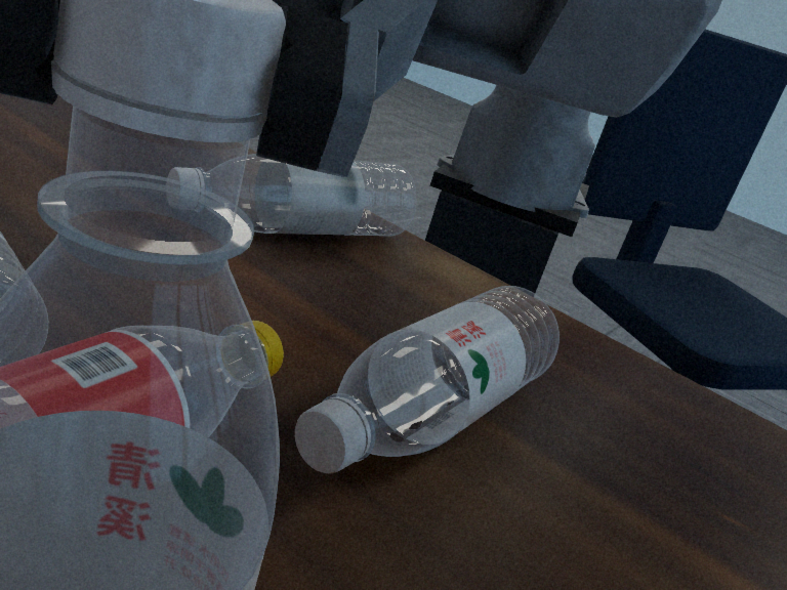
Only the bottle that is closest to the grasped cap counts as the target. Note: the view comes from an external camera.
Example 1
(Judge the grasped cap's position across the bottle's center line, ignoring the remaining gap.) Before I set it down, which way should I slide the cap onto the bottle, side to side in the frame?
Right
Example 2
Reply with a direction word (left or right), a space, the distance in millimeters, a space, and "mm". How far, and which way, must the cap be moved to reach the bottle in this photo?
right 1 mm
